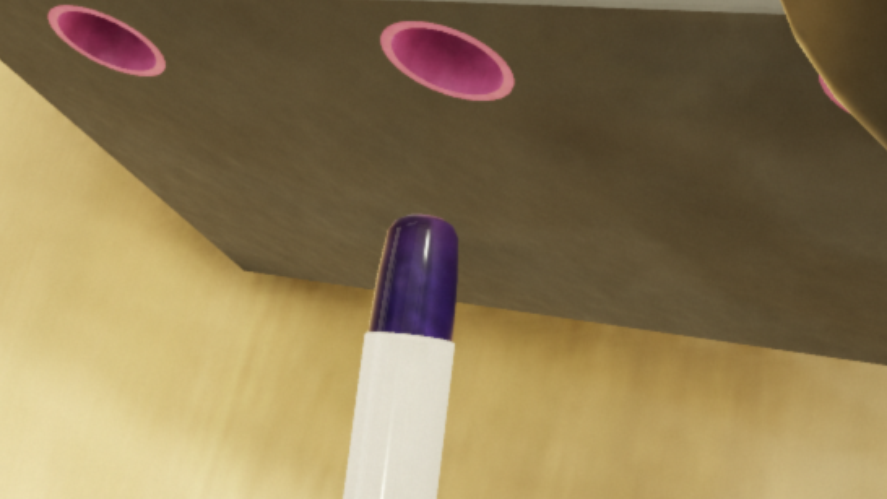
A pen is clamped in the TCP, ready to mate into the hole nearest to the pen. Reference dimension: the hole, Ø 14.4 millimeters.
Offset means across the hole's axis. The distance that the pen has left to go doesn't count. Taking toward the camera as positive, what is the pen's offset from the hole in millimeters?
-3 mm
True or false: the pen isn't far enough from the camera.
False
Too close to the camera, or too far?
Too far.
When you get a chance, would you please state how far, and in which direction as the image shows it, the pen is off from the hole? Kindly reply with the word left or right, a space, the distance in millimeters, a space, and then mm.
right 4 mm
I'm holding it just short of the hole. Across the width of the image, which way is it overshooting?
To the right.
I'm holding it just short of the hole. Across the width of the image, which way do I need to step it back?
To the left.
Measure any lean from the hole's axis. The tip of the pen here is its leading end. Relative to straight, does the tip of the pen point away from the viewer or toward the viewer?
toward
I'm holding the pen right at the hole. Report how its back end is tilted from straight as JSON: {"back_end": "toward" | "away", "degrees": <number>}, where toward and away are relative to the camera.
{"back_end": "away", "degrees": 11}
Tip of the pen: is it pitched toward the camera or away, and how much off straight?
Toward, 11°
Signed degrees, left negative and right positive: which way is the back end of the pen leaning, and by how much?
+14°
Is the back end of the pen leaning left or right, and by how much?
Right, 14°
